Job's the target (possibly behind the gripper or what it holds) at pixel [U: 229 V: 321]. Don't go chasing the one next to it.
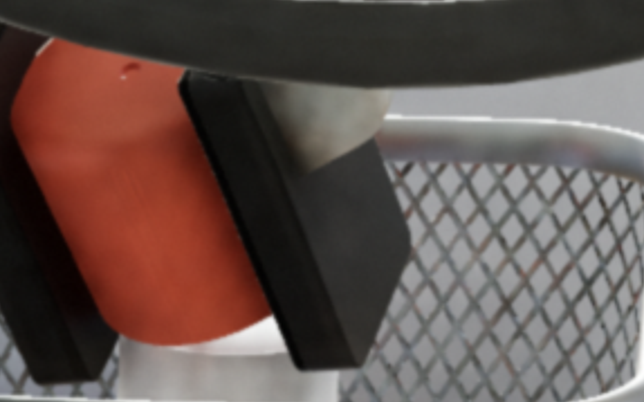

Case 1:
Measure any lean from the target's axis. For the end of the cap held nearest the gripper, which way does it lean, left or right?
left
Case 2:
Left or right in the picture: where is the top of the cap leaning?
Left
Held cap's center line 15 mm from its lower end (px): (167, 150)
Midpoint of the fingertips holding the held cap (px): (226, 318)
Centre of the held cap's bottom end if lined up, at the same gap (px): (231, 251)
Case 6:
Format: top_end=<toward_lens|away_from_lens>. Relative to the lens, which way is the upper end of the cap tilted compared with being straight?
top_end=toward_lens
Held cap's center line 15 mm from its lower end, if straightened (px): (220, 117)
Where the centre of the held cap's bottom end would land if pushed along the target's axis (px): (215, 327)
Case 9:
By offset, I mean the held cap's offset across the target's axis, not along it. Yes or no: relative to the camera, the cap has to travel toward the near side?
No
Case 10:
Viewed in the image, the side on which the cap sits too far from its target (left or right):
Left
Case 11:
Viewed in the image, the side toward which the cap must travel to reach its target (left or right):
Right
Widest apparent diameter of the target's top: 218 px
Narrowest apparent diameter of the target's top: 65 px
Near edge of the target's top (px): (229, 355)
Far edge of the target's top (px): (230, 288)
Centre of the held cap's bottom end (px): (217, 257)
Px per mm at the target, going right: 9.6
